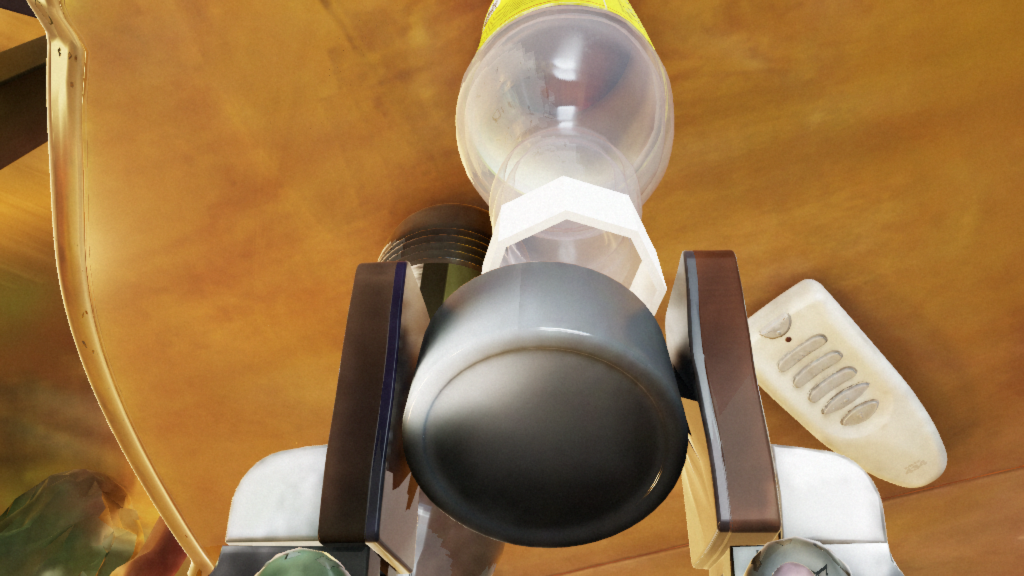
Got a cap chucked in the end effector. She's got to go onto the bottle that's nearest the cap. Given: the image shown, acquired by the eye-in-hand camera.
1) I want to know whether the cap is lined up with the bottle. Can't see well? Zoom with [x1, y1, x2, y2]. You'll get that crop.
[390, 170, 760, 540]
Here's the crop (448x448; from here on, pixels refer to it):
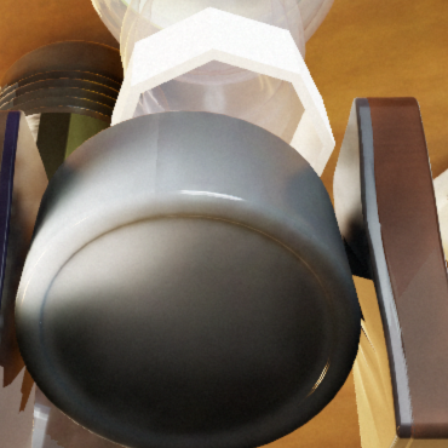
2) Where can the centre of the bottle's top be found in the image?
x=219, y=152
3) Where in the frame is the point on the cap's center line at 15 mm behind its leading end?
x=186, y=324
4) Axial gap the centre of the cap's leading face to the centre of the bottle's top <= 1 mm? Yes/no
No
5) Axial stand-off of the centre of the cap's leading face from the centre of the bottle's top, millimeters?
17 mm
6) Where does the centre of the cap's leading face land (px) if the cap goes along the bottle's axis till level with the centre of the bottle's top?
x=184, y=165
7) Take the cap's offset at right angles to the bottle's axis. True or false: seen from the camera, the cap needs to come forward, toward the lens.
True
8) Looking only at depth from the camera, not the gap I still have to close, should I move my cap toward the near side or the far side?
Toward the near side.
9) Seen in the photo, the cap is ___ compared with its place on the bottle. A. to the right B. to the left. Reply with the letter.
B
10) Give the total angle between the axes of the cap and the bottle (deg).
0 deg
